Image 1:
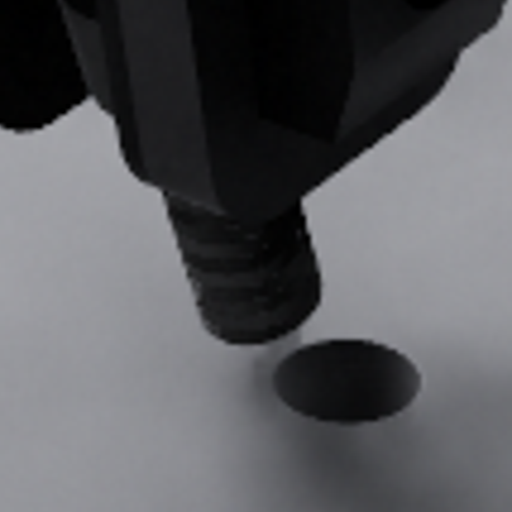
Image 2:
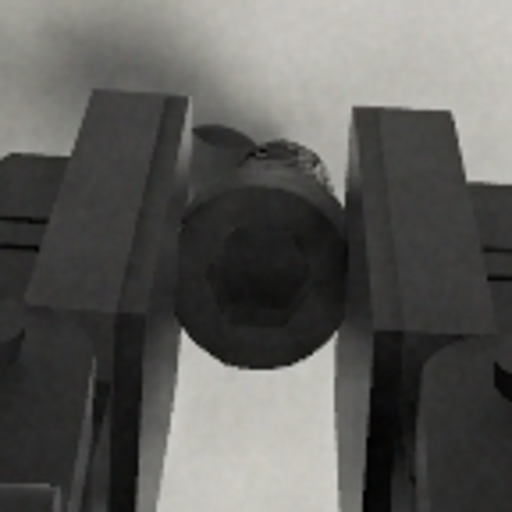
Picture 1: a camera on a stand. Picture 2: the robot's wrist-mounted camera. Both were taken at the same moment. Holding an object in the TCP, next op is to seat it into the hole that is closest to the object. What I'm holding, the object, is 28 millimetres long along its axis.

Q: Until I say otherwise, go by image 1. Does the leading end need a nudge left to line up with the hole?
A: No
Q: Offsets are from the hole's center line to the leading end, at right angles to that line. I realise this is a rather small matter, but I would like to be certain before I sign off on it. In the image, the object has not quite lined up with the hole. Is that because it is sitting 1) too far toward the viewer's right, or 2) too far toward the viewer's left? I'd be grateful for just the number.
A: 2
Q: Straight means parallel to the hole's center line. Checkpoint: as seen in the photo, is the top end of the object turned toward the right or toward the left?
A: left
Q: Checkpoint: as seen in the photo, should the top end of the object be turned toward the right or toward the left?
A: right
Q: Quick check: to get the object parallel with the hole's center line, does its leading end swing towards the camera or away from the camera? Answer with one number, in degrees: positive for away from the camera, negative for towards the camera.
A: -12
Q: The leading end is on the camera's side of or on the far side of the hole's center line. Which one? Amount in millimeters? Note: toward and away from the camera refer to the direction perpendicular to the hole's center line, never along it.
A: Far side, 2.6 mm
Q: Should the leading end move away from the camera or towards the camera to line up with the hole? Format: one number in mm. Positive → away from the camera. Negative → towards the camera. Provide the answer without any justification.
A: -2.6
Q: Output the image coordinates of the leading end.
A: [262, 302]
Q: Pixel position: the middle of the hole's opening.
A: [347, 379]
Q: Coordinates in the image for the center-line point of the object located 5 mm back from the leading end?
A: [245, 245]
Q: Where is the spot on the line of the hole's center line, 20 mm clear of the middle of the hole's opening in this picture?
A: [350, 96]
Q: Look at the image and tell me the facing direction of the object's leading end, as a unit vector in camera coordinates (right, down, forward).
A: [0.20, 0.73, 0.66]
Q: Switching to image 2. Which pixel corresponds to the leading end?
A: [281, 190]
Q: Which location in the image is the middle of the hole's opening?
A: [213, 177]
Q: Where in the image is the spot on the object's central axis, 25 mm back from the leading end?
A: [261, 268]
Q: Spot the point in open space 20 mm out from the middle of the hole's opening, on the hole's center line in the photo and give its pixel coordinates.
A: [183, 308]
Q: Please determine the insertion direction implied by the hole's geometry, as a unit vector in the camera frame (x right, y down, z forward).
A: [0.10, -0.28, 0.95]
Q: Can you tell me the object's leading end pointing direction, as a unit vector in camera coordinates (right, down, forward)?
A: [0.07, -0.01, 1.00]
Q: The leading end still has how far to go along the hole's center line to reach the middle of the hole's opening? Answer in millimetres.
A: 4.0 mm
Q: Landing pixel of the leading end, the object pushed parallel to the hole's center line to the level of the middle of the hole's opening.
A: [285, 166]
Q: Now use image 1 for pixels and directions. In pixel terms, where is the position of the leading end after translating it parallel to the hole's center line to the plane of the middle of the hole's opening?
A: [262, 355]
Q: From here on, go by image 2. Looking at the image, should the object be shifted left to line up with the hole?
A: Yes
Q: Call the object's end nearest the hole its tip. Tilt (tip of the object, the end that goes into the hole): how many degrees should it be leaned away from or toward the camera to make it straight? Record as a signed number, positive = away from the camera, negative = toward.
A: -16°
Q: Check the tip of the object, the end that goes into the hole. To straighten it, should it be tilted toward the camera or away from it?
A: Toward the camera
